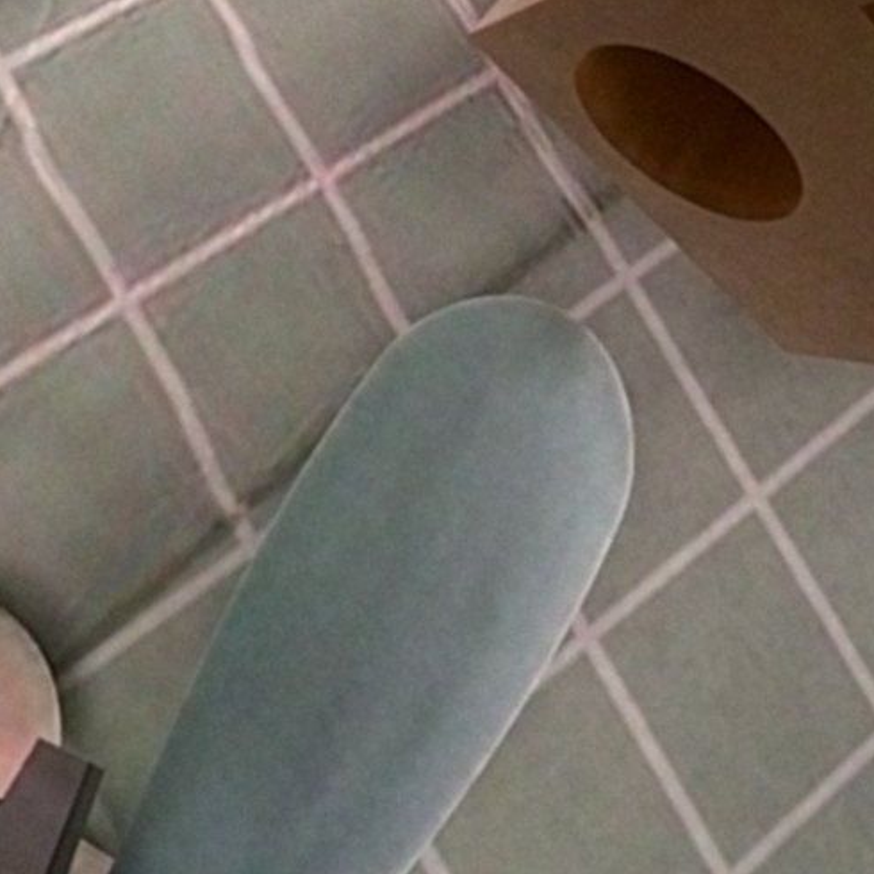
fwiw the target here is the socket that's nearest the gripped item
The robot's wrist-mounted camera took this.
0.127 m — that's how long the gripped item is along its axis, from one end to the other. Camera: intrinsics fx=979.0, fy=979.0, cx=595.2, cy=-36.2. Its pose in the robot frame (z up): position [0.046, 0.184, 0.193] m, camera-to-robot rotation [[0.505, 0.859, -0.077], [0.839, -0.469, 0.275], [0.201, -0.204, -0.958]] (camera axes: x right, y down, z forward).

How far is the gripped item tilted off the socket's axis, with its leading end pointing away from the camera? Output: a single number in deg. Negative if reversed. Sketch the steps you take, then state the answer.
Leading end at (567, 317)
50 mm back along its center line: (274, 814)
If it were straight, that would be at (249, 795)
The difference has a component of 2.2 px farther from the camera
At about 2.71 px/mm, that's 2.2 / 2.71 = 0.8 mm
Its back end leans asin(0.8 / 50) = 1° that way, so its leading end points closer to the camera
So: -1
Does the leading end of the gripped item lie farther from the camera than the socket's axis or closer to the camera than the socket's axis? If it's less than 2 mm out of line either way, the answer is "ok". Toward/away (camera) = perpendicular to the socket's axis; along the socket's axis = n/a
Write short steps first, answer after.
Leading end at (567, 317), socket at (682, 137)
Gap along the axis ≈ 23.7 mm
Pushed straight in, it lands at (672, 159)
Its miss has a component of 23.9 px farther from the camera
Scale that way ≈ 3.45 px/mm
Offset = 23.9 / 3.45 = 6.9 mm
So: Farther
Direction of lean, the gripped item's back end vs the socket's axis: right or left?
Right
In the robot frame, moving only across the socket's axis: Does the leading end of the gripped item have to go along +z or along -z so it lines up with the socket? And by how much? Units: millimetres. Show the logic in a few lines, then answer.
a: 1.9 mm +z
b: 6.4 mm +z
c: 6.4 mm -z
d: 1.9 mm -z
Move right ≈ -0.5 mm, along [0.90, 0.39, 0.22]
Move farther from the camera ≈ -6.9 mm, along [0.29, -0.15, -0.94]
z: -0.5 × 0.22 + -6.9 × -0.94 = 6.4 mm
So: b
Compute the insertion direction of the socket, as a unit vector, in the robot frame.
[-0.33, 0.91, -0.25]
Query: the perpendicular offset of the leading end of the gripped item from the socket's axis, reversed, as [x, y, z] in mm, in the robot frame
[-2.5, 0.8, 6.4]
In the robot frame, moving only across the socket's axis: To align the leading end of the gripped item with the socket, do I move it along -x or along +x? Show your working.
Move right ≈ -0.5 mm, along [0.90, 0.39, 0.22]
Move farther from the camera ≈ -6.9 mm, along [0.29, -0.15, -0.94]
x: -0.5 × 0.9 + -6.9 × 0.29 = -2.5 mm
So: -x
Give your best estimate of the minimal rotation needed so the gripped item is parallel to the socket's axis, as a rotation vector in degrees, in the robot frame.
[0, -1, -3]
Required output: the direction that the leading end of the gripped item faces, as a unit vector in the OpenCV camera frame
[0.50, -0.70, 0.51]
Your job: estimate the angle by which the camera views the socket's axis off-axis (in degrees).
64°
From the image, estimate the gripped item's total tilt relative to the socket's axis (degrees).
3°
